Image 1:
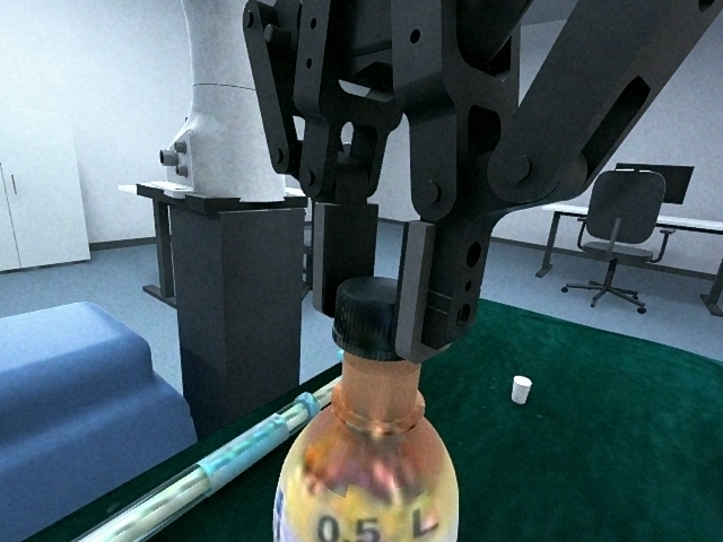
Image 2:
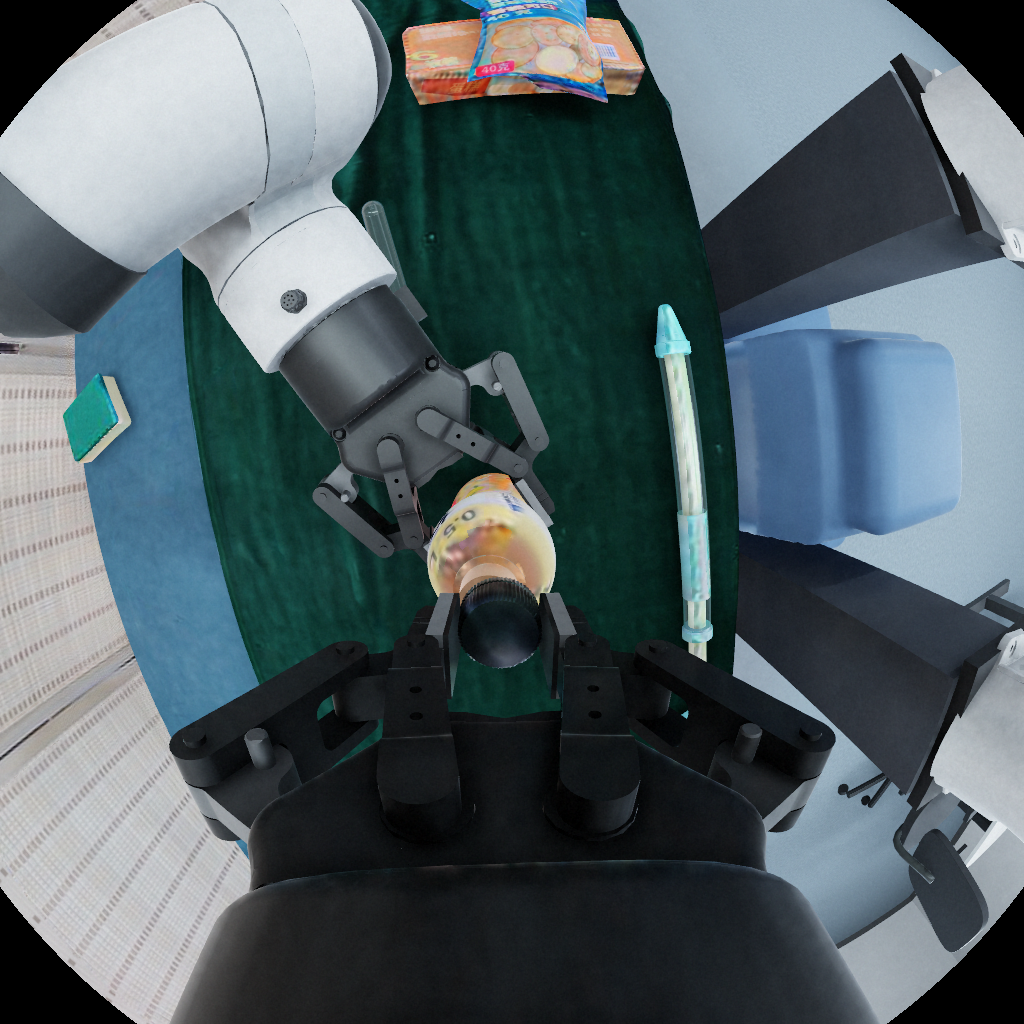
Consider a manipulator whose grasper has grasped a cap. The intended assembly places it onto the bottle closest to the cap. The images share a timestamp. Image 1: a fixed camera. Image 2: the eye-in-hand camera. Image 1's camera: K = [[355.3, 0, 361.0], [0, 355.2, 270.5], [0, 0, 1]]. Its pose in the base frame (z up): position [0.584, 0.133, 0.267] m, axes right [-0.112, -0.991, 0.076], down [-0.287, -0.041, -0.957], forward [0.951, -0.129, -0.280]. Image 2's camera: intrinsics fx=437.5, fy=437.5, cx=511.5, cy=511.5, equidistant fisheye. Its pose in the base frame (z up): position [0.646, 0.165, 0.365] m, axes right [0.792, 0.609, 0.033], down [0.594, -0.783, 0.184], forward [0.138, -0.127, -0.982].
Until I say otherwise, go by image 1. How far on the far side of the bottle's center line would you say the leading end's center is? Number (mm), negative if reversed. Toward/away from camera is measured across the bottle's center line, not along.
4
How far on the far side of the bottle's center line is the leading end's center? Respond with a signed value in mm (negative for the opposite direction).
4
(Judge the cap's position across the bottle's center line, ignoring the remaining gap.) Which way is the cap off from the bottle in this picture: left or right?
left
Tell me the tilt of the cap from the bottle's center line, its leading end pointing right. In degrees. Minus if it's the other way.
-1.3
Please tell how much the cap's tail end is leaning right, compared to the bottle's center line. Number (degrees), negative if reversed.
1.3
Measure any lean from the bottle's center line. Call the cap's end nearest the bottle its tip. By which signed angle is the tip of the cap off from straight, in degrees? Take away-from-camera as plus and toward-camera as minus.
-1.8°
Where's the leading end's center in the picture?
[378, 338]
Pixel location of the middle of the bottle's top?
[382, 354]
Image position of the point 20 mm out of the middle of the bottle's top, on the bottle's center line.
[388, 295]
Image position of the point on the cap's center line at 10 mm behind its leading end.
[381, 309]
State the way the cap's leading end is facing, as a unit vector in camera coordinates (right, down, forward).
[-0.10, 0.96, 0.25]
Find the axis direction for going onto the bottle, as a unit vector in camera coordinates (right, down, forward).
[-0.08, 0.96, 0.28]
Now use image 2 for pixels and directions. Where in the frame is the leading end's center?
[499, 613]
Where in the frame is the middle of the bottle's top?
[489, 605]
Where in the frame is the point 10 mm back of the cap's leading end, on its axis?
[499, 626]
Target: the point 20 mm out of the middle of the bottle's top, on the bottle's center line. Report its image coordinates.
[488, 628]
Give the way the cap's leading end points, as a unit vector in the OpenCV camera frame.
[-0.04, -0.22, 0.97]
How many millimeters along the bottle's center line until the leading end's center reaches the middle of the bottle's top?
4 mm
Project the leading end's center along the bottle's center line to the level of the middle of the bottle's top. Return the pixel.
[499, 609]
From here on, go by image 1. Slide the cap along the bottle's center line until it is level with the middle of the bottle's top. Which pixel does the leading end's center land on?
[377, 348]
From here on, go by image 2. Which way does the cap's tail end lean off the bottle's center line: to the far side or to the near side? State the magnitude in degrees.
2.2 degrees to the far side
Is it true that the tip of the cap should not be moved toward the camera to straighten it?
Yes
